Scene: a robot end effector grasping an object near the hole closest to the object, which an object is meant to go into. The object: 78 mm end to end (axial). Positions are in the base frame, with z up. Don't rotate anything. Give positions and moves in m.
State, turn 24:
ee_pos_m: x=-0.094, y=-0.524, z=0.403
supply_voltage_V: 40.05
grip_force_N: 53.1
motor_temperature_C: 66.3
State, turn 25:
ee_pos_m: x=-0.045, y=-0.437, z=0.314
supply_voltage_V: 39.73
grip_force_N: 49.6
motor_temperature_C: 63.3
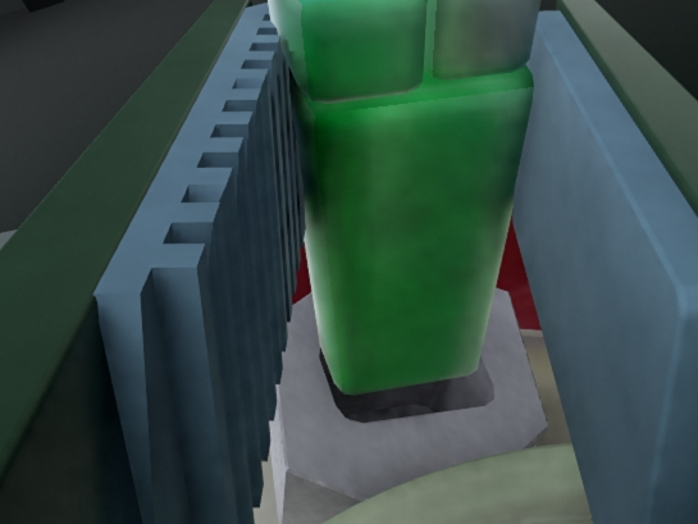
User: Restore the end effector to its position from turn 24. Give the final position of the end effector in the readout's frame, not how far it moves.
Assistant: x=-0.094, y=-0.524, z=0.403
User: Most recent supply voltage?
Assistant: 39.73 V
